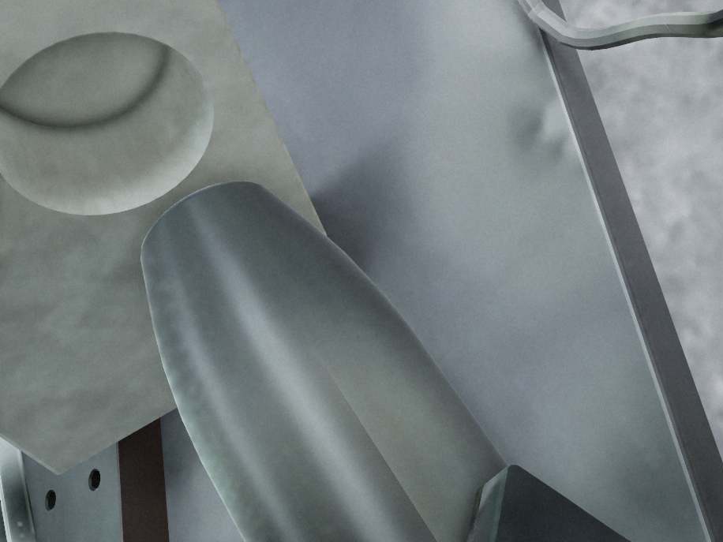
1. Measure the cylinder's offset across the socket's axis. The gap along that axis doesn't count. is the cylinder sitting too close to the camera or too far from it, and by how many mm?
too far from the camera, 11.1 mm

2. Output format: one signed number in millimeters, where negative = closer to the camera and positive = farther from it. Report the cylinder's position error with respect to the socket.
11.1

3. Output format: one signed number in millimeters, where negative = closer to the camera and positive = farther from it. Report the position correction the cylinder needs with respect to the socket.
-11.1

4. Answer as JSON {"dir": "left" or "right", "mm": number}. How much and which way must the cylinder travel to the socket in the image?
{"dir": "left", "mm": 8.2}

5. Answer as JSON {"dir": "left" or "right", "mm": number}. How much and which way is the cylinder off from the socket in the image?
{"dir": "right", "mm": 8.2}

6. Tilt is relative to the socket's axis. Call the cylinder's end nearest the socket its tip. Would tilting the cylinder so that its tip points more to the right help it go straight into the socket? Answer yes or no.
yes

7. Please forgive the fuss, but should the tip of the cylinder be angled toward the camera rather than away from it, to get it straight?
No

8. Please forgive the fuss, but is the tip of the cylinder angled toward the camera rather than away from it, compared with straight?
Yes
